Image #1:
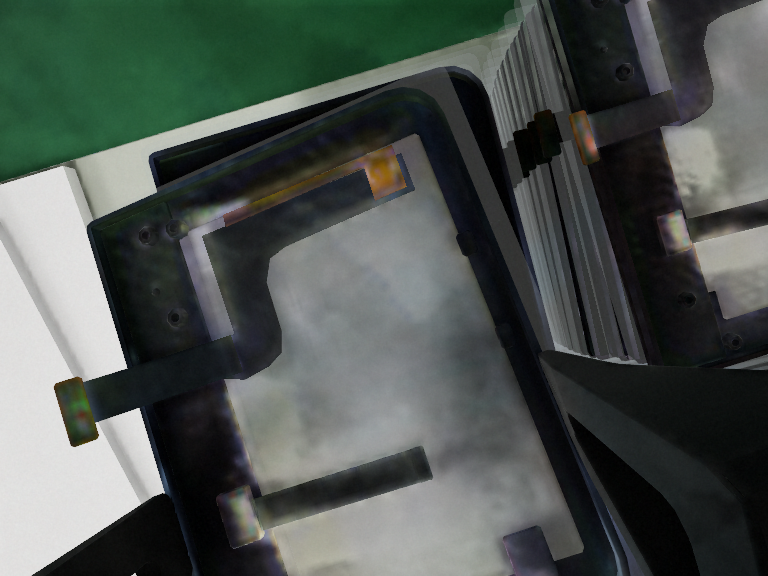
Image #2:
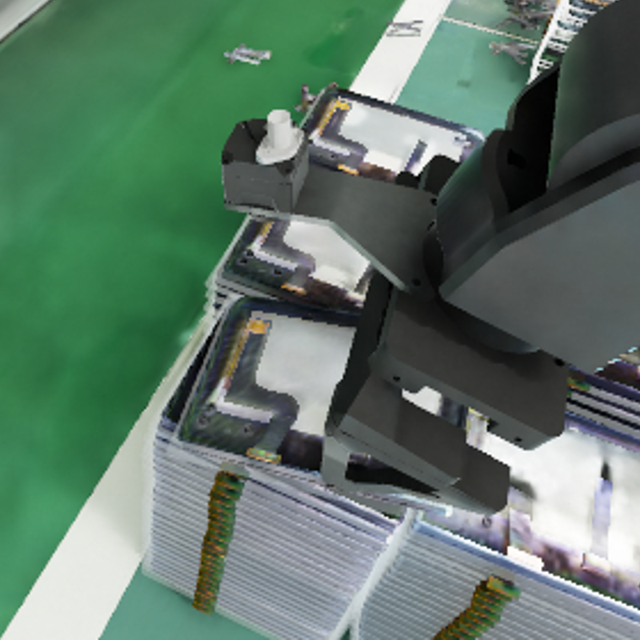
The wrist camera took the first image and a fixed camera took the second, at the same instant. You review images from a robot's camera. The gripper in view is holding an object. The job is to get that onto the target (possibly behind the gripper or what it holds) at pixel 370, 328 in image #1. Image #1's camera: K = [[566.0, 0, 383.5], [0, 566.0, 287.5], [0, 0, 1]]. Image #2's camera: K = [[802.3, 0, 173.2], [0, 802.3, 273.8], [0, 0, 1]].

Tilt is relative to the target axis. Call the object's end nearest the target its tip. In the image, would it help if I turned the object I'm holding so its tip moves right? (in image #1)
No
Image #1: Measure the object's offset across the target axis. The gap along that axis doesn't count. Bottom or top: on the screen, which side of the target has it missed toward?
bottom
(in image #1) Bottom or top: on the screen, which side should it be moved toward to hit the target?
top
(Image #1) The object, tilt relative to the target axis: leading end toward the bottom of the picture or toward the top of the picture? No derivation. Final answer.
down
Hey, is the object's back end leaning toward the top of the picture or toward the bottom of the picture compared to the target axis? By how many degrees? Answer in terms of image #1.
8° up
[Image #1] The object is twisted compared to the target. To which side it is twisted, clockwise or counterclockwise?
Counterclockwise
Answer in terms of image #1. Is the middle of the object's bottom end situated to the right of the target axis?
no
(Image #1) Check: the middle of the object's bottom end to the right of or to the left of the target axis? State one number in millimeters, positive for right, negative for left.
-5
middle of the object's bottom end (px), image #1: [343, 391]
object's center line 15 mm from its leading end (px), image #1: [326, 398]
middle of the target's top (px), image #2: [309, 395]
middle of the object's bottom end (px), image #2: [330, 396]
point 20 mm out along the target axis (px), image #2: [315, 372]
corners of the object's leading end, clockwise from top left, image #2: [232, 294], [490, 339], [461, 532], [164, 455]
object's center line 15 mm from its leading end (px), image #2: [329, 378]
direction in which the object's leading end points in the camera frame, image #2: [0.16, 0.67, 0.72]
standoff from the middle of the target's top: 18 mm
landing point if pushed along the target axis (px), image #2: [324, 417]
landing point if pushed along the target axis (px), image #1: [351, 375]
